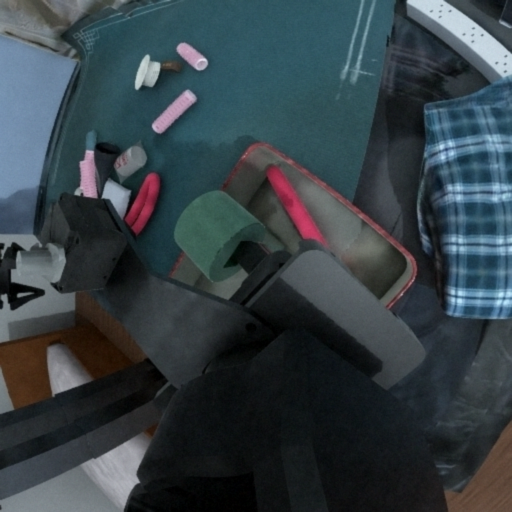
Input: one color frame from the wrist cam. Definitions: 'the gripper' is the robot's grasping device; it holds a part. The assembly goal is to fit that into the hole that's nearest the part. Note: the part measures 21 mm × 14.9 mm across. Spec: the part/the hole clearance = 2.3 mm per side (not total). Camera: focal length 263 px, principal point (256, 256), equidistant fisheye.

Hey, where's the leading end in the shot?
(246, 247)
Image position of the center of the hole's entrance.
(238, 254)
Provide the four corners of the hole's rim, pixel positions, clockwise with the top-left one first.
(240, 240), (254, 240), (236, 265), (222, 268)
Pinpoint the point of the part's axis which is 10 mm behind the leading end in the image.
(255, 257)
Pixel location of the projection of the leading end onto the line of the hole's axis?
(239, 255)
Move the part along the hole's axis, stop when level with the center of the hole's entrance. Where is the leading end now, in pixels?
(245, 246)
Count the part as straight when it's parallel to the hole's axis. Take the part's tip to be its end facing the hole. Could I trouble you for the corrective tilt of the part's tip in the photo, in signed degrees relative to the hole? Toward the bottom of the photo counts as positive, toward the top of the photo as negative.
+4°
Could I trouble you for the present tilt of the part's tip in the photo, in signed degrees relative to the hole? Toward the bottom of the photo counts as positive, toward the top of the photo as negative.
-4°
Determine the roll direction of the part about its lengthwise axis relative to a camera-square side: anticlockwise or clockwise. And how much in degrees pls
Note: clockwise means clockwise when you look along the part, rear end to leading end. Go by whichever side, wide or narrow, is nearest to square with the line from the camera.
Anticlockwise, 19 degrees
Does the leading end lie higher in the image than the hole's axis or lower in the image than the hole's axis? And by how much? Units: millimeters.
Higher, 7.7 mm
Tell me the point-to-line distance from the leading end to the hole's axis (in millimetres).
7.7 mm
